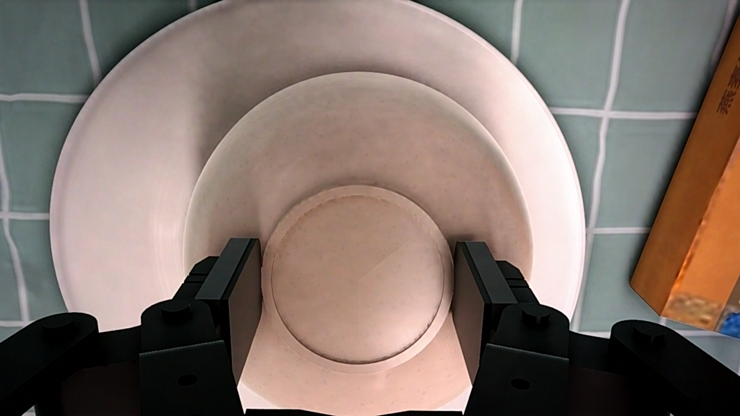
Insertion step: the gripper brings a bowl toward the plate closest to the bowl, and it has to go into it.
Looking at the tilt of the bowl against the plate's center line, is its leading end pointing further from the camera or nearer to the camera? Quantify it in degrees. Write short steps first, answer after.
If it were straight, the bowl would be seen about 22° from end-on
It's seen about 10° from end-on
Its back end leans 22 - 10 = 12° nearer to the camera, so its leading end points further from the camera
Final answer: further, 12°
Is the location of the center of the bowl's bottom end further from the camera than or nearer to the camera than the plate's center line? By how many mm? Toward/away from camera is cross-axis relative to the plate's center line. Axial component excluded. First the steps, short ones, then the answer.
Leading end at (359, 243), plate at (323, 263)
Gap along the axis ≈ 21.4 mm
Pushed straight in, it lands at (358, 222)
Its miss has a component of 43.3 px nearer to the camera
Scale that way ≈ 2.42 px/mm
Offset = 43.3 / 2.42 = 17.9 mm
Final answer: nearer, 17.9 mm
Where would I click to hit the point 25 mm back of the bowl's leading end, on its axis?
(358, 257)
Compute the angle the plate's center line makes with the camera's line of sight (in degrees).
24°
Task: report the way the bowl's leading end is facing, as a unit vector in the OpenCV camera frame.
[-0.01, -0.11, 0.99]
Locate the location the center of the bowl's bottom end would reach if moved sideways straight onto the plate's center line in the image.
(320, 288)
